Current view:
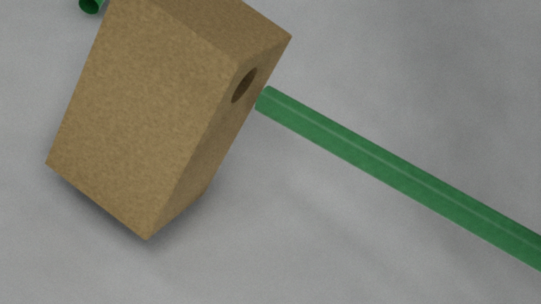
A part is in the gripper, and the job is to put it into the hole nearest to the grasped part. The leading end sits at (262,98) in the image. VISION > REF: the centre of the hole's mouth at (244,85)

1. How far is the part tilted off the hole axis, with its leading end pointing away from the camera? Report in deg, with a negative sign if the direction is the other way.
9

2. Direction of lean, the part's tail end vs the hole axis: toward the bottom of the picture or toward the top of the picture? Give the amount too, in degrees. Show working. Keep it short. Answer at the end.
Leading end at (262,98)
50 mm back along its center line: (419,188)
If it were straight, that would be at (411,203)
The difference has a component of 16.8 px toward the top of the picture
At about 3.78 px/mm, that's 16.8 / 3.78 = 4.4 mm
Its tail end leans asin(4.4 / 50) = 5° that way, so its leading end points toward the bottom of the picture
So: 5° up

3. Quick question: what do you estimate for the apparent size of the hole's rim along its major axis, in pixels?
43

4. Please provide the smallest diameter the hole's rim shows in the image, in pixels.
10

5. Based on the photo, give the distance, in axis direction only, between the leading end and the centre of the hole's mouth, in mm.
5.8

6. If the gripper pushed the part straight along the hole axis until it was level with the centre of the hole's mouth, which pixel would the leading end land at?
(246,86)

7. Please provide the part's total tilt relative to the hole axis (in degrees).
10
